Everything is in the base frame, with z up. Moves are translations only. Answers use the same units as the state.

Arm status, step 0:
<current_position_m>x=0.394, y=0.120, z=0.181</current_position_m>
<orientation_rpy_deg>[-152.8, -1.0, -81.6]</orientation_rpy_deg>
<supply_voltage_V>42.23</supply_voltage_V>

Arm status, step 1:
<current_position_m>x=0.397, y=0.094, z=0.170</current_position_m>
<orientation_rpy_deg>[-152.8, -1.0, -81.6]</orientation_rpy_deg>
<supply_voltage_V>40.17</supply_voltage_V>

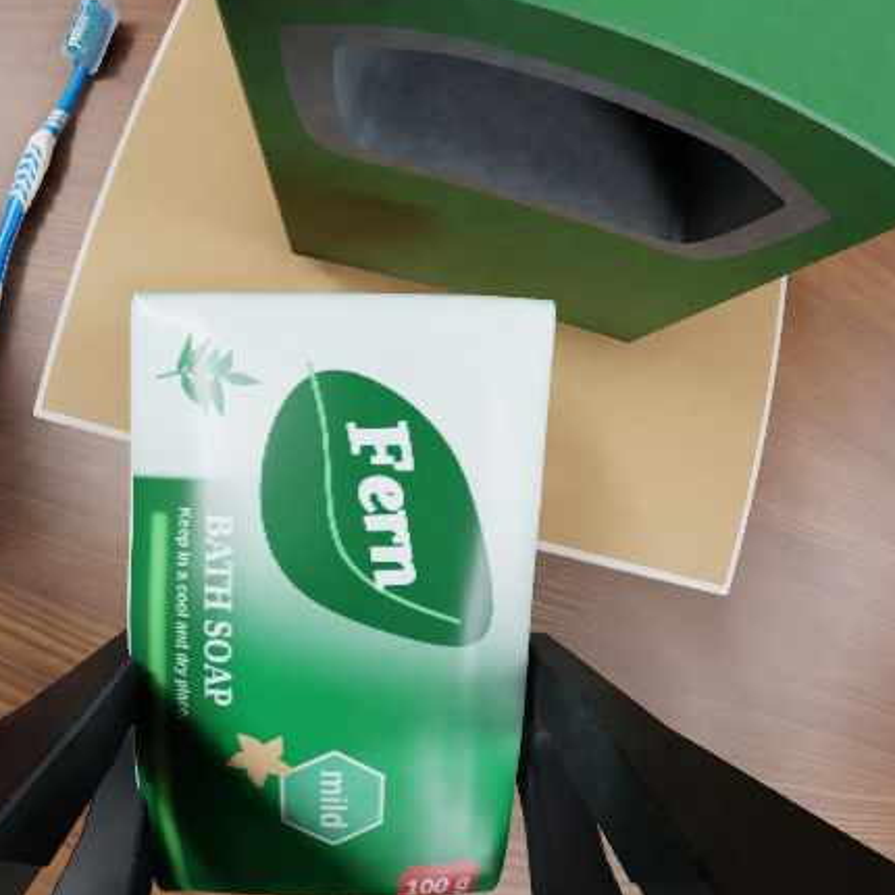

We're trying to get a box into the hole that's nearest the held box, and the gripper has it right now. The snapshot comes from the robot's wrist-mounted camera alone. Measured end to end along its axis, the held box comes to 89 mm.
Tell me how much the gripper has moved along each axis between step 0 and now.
x=0.003, y=-0.026, z=-0.011

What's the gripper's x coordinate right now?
0.397 m

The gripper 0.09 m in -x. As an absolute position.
x=0.307, y=0.094, z=0.170
